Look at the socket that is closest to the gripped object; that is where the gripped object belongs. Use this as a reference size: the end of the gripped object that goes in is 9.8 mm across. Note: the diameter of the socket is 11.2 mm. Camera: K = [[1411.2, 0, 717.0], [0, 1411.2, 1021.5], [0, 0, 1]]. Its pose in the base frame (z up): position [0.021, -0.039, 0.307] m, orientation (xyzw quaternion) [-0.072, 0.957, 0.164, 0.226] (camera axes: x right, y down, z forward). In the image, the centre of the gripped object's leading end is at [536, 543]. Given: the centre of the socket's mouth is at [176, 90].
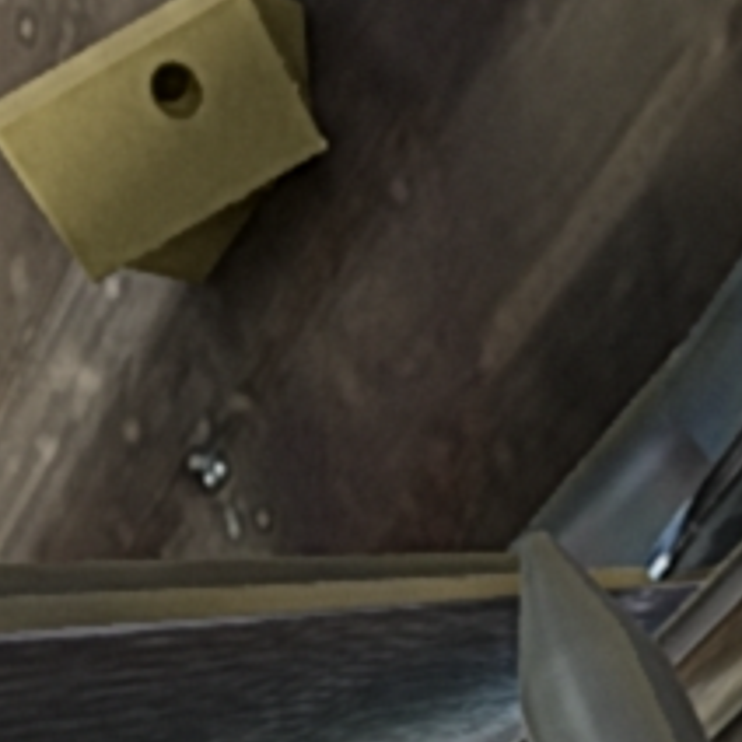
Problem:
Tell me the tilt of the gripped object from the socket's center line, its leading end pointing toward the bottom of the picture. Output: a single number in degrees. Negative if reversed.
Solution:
-1
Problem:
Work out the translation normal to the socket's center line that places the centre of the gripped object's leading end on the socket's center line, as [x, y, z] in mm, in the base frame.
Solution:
[0.2, -0.2, 0.4]
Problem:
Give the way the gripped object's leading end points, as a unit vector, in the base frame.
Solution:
[0.67, -0.43, -0.61]
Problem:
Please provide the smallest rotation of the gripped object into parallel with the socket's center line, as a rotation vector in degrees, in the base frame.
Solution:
[-1, -8, 5]
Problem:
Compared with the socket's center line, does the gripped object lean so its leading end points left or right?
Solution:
Right
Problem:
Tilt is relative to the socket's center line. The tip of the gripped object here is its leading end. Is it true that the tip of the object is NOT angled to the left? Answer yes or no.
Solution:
yes
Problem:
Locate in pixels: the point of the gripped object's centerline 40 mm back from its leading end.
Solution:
[612, 729]
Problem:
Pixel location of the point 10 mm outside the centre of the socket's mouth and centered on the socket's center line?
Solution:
[185, 102]
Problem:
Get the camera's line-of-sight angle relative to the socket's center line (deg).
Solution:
15°
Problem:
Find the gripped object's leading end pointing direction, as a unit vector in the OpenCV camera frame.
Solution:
[-0.29, -0.72, 0.64]
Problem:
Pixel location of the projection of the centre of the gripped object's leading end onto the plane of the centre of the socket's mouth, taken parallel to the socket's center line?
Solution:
[178, 91]
